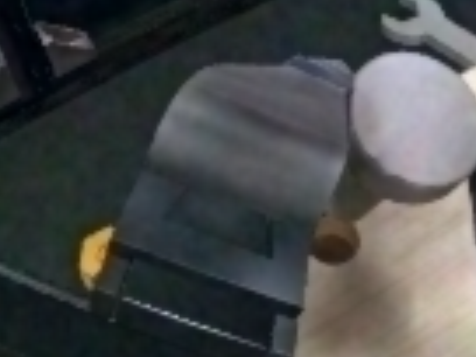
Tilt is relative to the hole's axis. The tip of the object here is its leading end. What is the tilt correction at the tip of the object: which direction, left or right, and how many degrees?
Right, 13°
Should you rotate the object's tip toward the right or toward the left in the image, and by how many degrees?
Toward the right, 13°
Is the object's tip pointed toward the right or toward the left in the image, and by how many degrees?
Toward the left, 13°
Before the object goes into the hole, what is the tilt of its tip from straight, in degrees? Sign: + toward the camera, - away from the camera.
-7°
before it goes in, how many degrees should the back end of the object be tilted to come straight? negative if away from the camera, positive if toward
-7°
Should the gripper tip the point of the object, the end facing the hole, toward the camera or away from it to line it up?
Toward the camera
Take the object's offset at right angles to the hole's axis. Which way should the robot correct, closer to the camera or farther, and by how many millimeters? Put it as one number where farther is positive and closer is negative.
-10.4 mm
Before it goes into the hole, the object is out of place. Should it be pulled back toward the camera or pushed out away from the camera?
Pulled back
